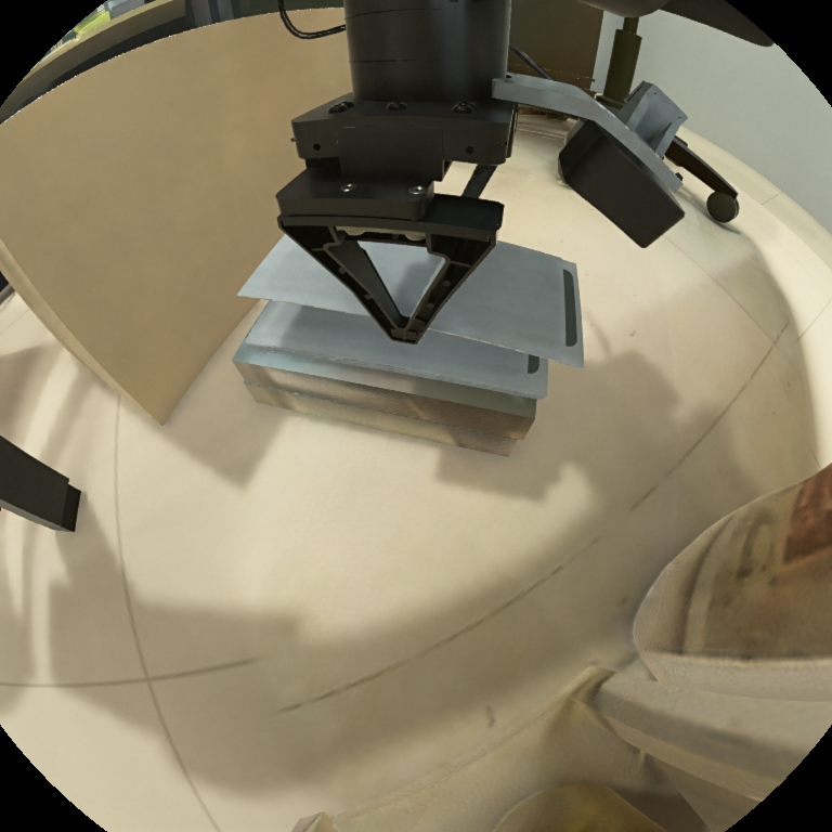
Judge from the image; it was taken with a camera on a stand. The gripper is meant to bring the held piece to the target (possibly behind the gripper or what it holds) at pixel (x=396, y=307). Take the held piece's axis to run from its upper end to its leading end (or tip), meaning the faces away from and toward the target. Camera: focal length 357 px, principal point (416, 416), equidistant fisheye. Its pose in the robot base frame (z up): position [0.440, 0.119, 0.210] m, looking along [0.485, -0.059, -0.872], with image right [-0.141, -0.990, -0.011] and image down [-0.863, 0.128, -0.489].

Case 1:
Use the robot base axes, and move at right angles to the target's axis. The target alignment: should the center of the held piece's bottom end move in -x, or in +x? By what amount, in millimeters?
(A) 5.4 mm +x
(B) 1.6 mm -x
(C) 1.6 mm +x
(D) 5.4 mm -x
A
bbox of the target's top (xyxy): [243, 257, 540, 391]
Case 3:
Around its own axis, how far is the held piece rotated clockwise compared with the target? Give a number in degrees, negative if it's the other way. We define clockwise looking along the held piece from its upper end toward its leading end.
1
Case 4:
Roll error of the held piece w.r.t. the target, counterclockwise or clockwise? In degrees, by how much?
1 deg clockwise
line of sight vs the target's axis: 47 deg
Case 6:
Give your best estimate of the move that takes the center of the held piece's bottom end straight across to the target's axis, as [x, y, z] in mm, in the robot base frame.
[5.4, 13.1, 0.0]
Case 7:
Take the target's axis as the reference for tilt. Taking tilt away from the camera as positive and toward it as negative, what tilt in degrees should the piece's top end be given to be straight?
+2°
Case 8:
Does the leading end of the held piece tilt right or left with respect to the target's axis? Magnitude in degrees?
3 deg left
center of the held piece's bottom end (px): (419, 268)
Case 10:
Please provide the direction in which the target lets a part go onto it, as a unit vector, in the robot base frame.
[0.00, 0.00, -1.00]
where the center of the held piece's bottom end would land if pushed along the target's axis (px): (419, 311)
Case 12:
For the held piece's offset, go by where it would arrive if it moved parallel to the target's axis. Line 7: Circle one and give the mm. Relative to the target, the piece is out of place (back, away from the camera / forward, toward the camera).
Forward, toward the camera, 4.1 mm
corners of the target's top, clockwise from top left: (299, 257), (540, 288), (539, 391), (243, 341)
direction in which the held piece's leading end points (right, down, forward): [-0.05, 0.46, 0.89]
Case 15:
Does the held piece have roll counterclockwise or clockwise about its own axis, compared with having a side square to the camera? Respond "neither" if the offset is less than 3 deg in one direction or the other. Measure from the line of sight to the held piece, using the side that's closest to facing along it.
clockwise
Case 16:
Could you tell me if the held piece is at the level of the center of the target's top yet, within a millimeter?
no
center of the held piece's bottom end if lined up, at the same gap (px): (393, 264)
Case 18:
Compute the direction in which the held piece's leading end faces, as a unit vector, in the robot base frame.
[0.04, 0.05, -1.00]
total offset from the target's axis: 14.2 mm
